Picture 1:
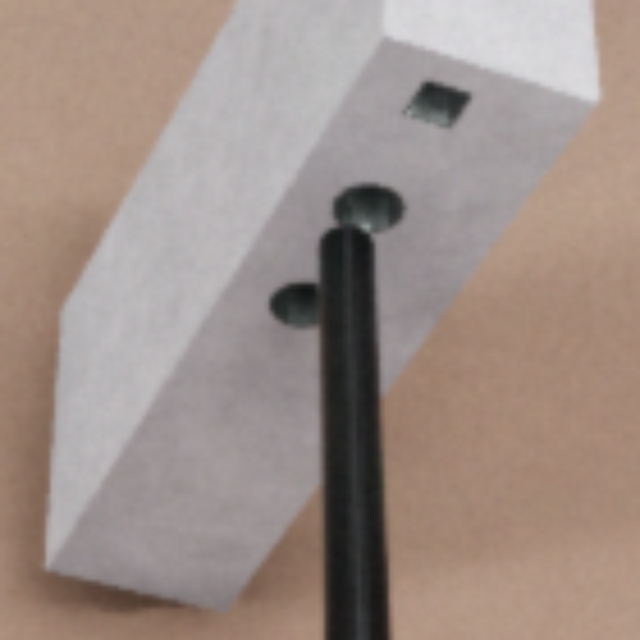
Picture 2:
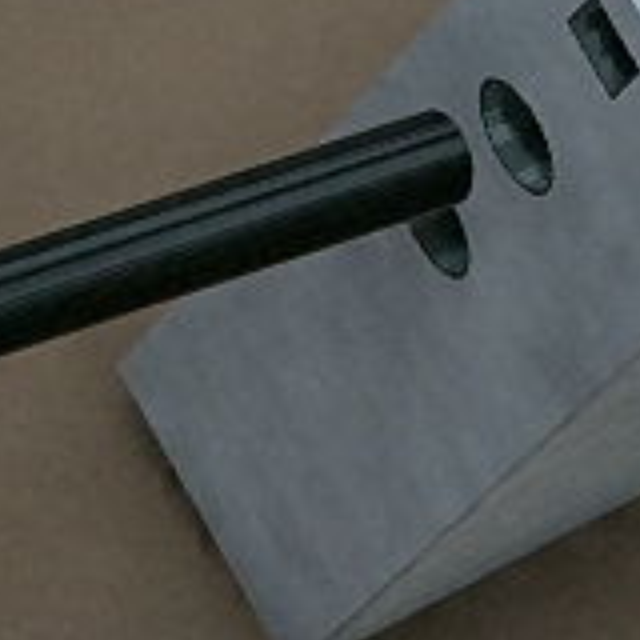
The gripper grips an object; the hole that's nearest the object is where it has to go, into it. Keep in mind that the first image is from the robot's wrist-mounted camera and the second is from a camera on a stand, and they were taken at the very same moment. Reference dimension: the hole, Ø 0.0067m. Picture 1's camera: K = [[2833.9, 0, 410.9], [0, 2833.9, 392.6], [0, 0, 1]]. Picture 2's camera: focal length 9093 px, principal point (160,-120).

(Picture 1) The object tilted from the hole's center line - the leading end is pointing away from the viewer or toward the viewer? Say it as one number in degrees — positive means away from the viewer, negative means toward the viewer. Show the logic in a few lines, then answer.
If it were straight, the object would be seen about 49° from end-on
It's seen about 35° from end-on
Its rear end leans 49 - 35 = 14° toward the viewer, so its leading end points away from the viewer
Answer: +14

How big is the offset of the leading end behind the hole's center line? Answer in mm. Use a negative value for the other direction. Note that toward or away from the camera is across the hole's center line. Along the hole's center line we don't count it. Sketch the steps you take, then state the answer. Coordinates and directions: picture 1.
Picture 1: leading end at (346,248), hole at (368,208)
Picture 2: leading end at (442,157), hole at (516,136)
Let g be the gap along the axis, d the offset away from picture 1's camera, and s the offset to the right in picture 1
s ≈ -2.3 mm
In picture 1 it looks 3.9 mm out along the axis: 0.74 g + 0.67 d = 3.9
In picture 2 it looks -0.8 mm across the axis (down is positive): 0.55 d + 0.84 s = -0.8
Solving: g = 3.4 mm, d = 2.1 mm
Answer: +2.1

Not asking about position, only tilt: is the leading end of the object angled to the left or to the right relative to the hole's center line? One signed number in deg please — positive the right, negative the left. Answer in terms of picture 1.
-1
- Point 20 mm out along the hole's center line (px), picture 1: (371,361)
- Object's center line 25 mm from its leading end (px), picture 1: (350,401)
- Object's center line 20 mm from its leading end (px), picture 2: (167,247)
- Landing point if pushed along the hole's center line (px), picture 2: (491,132)
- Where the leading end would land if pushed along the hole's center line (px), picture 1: (345,222)

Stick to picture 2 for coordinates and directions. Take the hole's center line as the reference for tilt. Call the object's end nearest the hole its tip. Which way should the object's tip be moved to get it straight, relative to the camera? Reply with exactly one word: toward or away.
toward

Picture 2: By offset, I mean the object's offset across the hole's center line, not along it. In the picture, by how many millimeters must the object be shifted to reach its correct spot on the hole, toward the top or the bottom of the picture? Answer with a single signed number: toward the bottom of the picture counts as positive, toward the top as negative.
+0.8 mm

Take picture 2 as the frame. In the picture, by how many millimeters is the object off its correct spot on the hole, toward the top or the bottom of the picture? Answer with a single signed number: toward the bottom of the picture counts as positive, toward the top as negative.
-0.8 mm
